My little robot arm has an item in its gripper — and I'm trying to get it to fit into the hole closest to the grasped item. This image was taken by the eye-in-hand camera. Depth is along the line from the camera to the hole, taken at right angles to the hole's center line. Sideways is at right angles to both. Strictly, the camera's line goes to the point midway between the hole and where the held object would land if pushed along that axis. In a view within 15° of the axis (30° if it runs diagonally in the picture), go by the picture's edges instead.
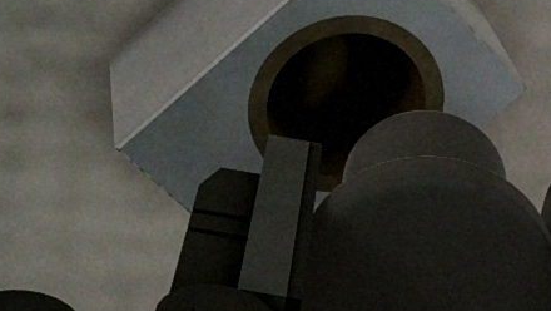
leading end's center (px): (424, 179)
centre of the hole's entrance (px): (346, 106)
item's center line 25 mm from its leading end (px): (425, 281)
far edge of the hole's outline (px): (371, 170)
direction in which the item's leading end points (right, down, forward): [0.08, -0.45, 0.89]
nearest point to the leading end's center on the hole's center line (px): (372, 179)
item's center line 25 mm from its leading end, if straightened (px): (468, 285)
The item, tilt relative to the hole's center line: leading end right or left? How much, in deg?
right, 10°
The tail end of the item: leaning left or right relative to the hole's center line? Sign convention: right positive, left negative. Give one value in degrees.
-10
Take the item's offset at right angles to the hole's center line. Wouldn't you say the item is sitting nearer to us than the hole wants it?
No
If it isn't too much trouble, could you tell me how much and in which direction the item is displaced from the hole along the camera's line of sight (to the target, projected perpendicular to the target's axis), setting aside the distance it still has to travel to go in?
2.8 mm away from the camera
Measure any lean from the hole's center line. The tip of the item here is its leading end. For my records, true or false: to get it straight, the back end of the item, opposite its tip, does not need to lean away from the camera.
False
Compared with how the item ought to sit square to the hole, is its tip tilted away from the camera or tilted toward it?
Away from the camera
